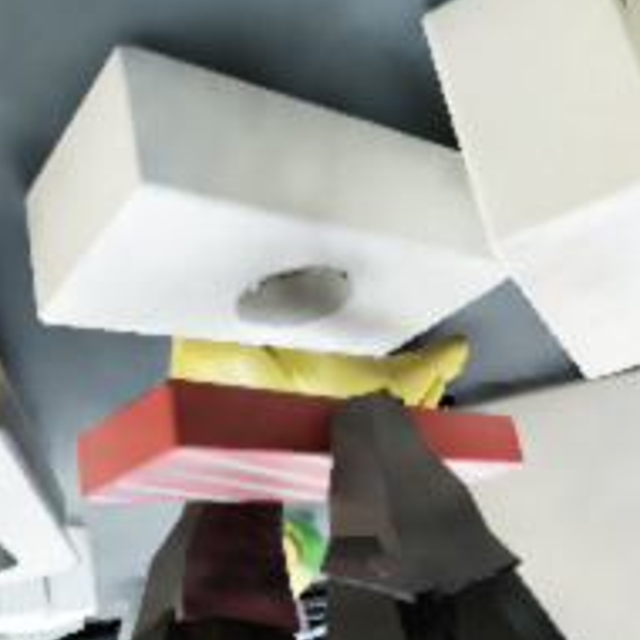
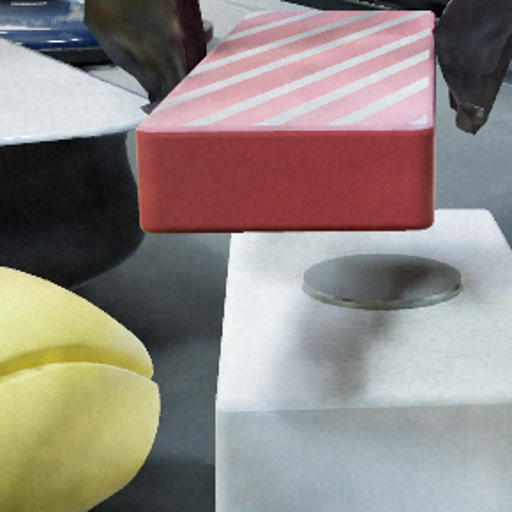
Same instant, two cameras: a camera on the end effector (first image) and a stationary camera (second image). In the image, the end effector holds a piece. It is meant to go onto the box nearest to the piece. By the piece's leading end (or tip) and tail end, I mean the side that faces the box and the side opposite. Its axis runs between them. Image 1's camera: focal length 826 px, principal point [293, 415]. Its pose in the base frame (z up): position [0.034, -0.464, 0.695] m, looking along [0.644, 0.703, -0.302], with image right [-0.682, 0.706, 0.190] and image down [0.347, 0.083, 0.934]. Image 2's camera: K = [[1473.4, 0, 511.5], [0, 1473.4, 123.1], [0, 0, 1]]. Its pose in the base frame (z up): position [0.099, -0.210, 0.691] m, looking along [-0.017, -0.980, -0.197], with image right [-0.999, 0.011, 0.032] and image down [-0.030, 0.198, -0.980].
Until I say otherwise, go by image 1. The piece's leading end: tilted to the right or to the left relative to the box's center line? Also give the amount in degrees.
Right, 1°
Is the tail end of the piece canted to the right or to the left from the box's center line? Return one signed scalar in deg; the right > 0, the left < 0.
-1
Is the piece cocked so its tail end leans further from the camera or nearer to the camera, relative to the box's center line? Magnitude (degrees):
Further, 1°
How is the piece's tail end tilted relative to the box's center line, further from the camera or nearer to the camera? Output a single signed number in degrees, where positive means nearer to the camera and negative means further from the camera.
-1
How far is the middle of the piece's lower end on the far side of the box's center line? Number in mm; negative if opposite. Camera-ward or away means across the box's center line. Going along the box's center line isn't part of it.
9.8
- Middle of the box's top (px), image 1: [297, 301]
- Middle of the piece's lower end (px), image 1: [321, 425]
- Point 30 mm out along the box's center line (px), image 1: [337, 486]
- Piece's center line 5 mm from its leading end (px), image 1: [327, 455]
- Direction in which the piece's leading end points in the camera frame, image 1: [-0.17, -0.94, 0.28]
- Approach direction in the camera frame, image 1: [-0.19, -0.93, 0.30]
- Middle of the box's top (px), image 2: [384, 276]
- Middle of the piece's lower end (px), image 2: [321, 139]
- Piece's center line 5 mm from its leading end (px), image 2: [319, 93]
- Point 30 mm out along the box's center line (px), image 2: [388, 20]
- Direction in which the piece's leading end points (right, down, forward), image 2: [0.00, 0.98, 0.20]
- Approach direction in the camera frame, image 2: [-0.03, 0.98, 0.20]
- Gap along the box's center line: 17.7 mm
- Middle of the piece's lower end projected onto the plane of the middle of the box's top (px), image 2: [319, 294]
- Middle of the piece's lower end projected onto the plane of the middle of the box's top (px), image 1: [300, 326]
